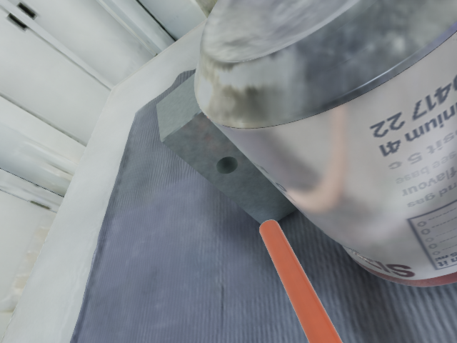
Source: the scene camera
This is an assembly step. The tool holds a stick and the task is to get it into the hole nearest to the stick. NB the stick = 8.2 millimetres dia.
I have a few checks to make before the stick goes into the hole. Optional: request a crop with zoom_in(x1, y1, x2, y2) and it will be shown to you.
zoom_in(170, 120, 380, 330)
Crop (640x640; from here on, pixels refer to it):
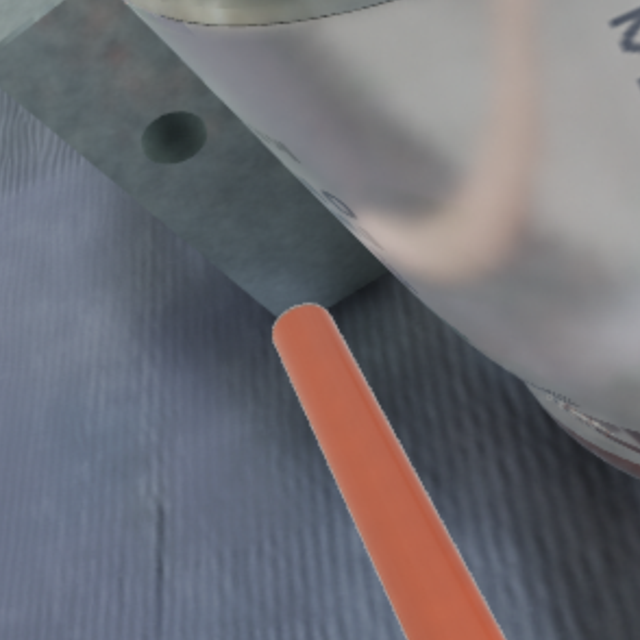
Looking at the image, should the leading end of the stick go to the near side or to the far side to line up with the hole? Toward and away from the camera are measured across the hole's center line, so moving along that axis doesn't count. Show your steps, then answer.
Leading end at (301, 327), hole at (174, 138)
Gap along the axis ≈ 35.5 mm
Pushed straight in, it lands at (226, 149)
Its miss has a component of 29.2 px to the far side
Scale that way ≈ 4.64 px/mm
Offset = 29.2 / 4.64 = 6.3 mm
Answer: near side
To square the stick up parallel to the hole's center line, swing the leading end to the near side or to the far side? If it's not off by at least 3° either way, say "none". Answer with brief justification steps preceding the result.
Leading end at (301, 327)
30 mm back along its center line: (399, 525)
If it were straight, that would be at (394, 550)
The difference has a component of 17.8 px to the near side
At about 3.71 px/mm, that's 17.8 / 3.71 = 4.8 mm
Its tail end leans asin(4.8 / 30) = 9° that way, so its leading end points to the far side
Answer: near side
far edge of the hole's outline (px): (183, 161)
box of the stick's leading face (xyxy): [271, 302, 331, 350]
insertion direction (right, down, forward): [-0.23, -0.66, 0.72]
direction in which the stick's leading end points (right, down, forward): [-0.22, -0.53, 0.82]
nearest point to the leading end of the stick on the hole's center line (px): (239, 320)
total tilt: 10°
